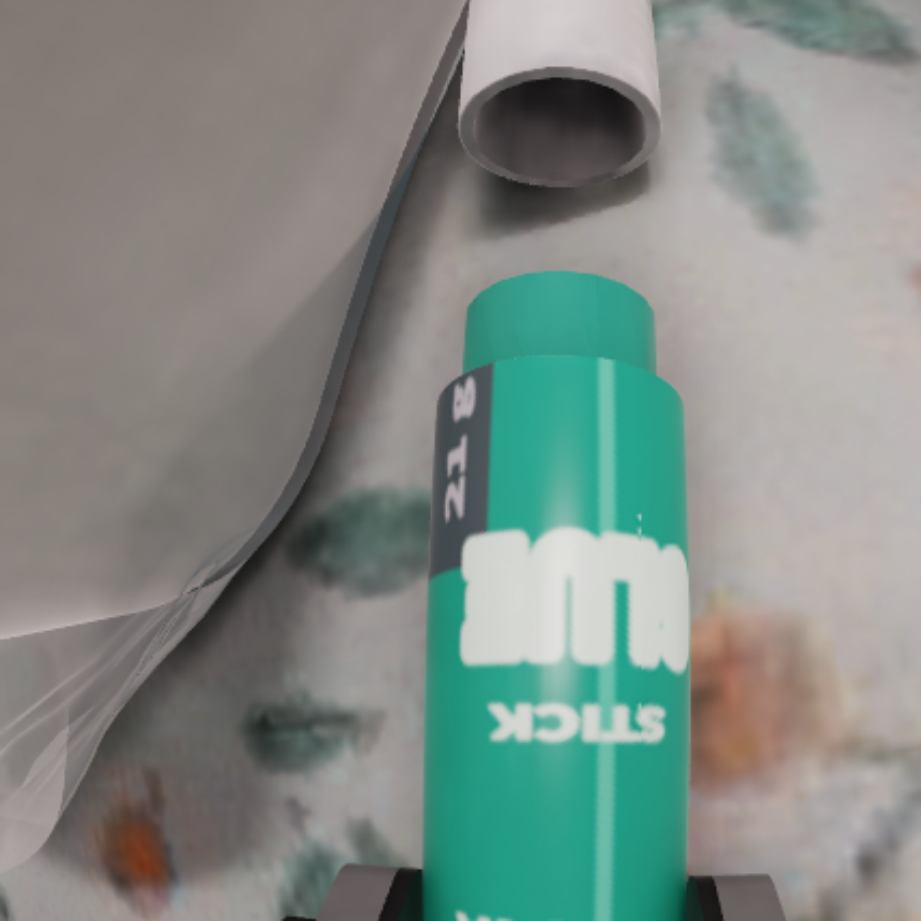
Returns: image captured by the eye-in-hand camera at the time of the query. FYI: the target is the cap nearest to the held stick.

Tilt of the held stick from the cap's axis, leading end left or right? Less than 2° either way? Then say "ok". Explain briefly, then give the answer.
Leading end at x=560, y=321
50 mm back along its center line: x=554, y=828
If it were straight, that would be at x=556, y=819
The difference has a component of 1.6 px left
At about 10.66 px/mm, that's 1.6 / 10.66 = 0.2 mm
Its back end leans asin(0.2 / 50) = 0° that way
=> ok

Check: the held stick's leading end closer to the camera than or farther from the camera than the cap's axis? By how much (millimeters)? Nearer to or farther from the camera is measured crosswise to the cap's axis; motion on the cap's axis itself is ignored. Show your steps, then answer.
Leading end at x=560, y=321, cap at x=559, y=133
Gap along the axis ≈ 28.3 mm
Pushed straight in, it lands at x=561, y=117
Its miss has a component of 15.7 px closer to the camera
Scale that way ≈ 5.07 px/mm
Offset = 15.7 / 5.07 = 3.1 mm
=> 3.1 mm closer

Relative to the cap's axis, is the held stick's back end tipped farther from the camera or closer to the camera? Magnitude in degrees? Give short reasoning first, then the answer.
Leading end at x=560, y=321
50 mm back along its center line: x=554, y=828
If it were straight, that would be at x=556, y=819
The difference has a component of 11.4 px closer to the camera
At about 2.3 px/mm, that's 11.4 / 2.3 = 5.0 mm
Its back end leans asin(5.0 / 50) = 6° that way, so its leading end points farther from the camera
=> 6° closer

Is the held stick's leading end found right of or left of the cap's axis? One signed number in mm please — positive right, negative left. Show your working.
Leading end at x=560, y=321, cap at x=559, y=133
Gap along the axis ≈ 28.3 mm
Pushed straight in, it lands at x=561, y=117
Its miss has a component of 1.5 px right
Scale that way ≈ 8.56 px/mm
Offset = 1.5 / 8.56 = 0.2 mm
=> 0.2

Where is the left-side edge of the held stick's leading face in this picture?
x=465, y=322

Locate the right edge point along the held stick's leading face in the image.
x=655, y=324

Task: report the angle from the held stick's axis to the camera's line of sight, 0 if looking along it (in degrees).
59

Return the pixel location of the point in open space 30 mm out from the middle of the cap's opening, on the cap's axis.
x=558, y=348

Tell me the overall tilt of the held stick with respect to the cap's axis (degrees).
6
